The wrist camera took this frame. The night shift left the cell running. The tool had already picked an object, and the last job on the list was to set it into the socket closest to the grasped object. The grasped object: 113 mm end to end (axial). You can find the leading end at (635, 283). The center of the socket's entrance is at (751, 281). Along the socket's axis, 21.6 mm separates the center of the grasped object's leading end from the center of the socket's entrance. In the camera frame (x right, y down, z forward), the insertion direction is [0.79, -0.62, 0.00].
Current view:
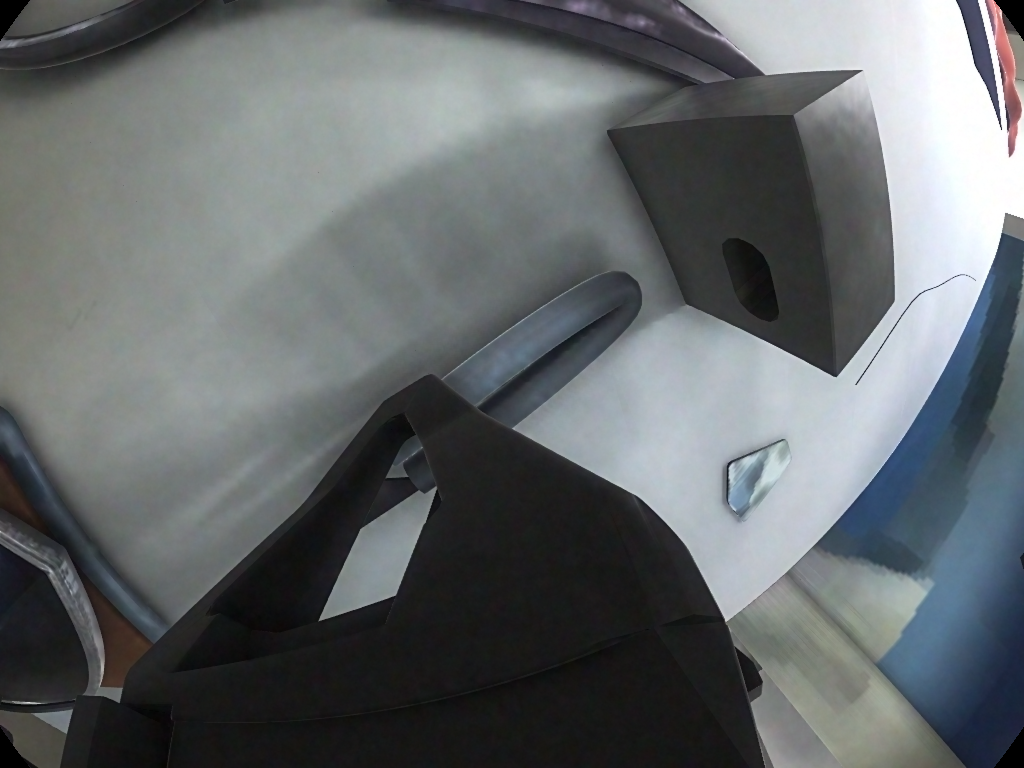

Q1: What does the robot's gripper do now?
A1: Tilt the object's back end 4 degrees to the far side, pivoting on its leading end. Shift the object 17 mm toward the bottom of the picture and 8 mm to the near side. Then guide it straight in.
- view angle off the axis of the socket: 56 degrees
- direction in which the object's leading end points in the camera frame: [0.79, -0.61, 0.07]
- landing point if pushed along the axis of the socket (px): (694, 237)
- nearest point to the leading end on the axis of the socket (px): (692, 333)
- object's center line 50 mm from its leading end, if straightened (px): (473, 411)
